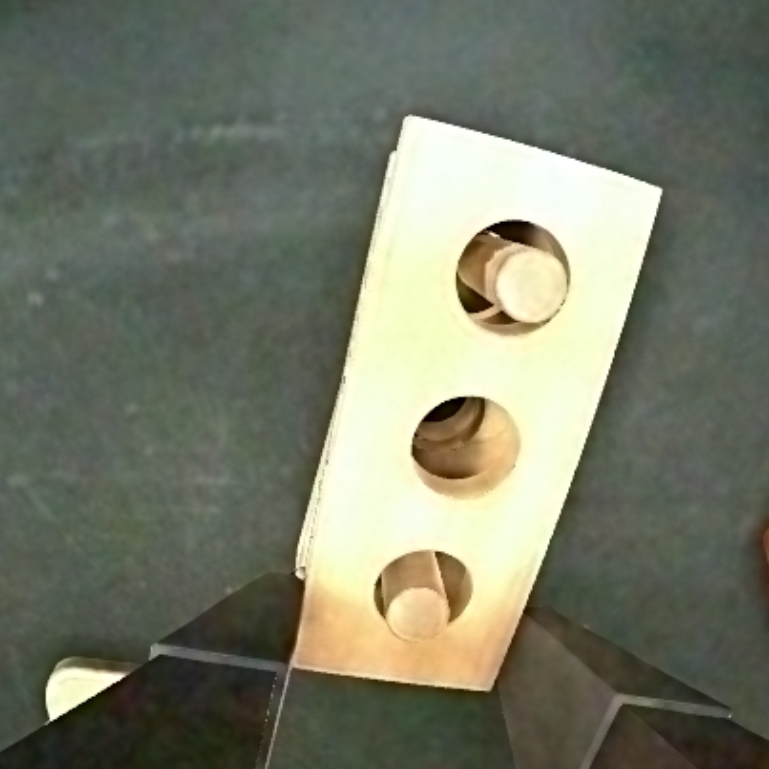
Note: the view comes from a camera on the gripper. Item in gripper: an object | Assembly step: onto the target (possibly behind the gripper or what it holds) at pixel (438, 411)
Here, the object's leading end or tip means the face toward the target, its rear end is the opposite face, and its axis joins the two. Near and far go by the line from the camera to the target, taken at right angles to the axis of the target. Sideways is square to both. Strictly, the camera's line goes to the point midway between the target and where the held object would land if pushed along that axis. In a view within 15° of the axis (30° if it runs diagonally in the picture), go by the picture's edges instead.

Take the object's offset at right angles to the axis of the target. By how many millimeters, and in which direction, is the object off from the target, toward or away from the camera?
2.0 mm toward the camera
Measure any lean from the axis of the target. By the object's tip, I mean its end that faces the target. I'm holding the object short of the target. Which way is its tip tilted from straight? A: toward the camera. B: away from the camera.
A
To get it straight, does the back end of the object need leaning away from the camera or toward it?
Toward the camera
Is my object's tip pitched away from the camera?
No.
